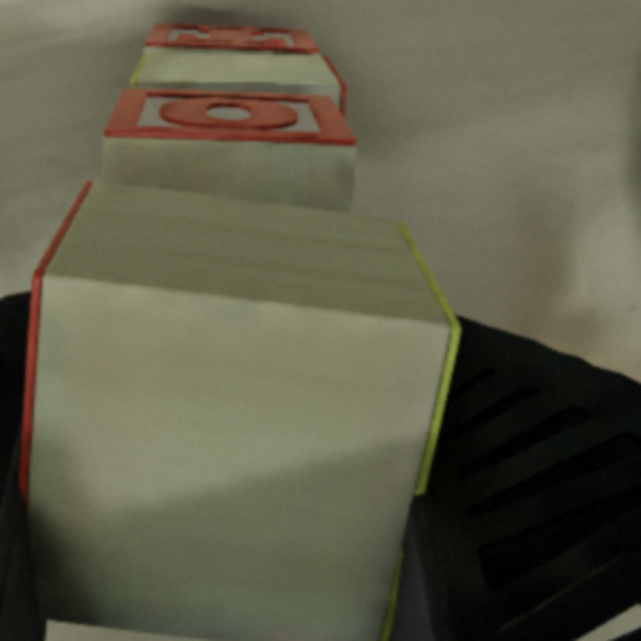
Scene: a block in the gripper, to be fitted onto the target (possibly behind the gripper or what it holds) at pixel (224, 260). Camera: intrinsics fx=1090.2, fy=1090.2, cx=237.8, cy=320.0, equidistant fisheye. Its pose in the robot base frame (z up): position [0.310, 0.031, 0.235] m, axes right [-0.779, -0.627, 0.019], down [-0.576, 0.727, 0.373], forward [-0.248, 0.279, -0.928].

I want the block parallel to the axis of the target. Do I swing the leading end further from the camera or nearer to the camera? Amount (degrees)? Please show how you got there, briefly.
If it were straight, the block would be seen about 23° from end-on
It's seen about 21° from end-on
Its back end leans 23 - 21 = 2° nearer to the camera, so its leading end points further from the camera
So: Nearer, 2°
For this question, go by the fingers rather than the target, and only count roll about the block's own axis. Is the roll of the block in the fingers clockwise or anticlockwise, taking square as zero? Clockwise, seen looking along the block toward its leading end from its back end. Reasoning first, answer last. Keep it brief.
Across its leading end, its midline runs from (73, 322) to (376, 360)
Square in the fingers, that would run from (73, 341) to (379, 342)
So it's rolled about 7° clockwise
So: Clockwise
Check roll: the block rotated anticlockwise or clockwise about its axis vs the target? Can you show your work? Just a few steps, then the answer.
Across its leading end, its midline runs from (73, 322) to (376, 360)
Matched to the target, that would run from (73, 335) to (378, 347)
So it's rolled about 5° clockwise
So: Clockwise
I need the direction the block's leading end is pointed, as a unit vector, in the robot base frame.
[-0.03, 0.01, -1.00]
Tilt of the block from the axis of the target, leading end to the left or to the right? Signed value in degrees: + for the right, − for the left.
+1
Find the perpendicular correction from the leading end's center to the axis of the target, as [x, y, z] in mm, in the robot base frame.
[0.3, -0.5, 0.0]
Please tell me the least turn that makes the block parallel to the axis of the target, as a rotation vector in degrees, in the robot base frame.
[-1, -2, 0]
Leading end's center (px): (225, 341)
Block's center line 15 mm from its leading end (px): (224, 406)
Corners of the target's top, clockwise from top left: (101, 129), (358, 139), (338, 381), (100, 374)
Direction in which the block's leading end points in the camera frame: [0.00, -0.35, 0.94]
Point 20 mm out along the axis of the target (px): (226, 324)
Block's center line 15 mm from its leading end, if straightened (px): (227, 410)
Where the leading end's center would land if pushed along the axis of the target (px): (224, 265)
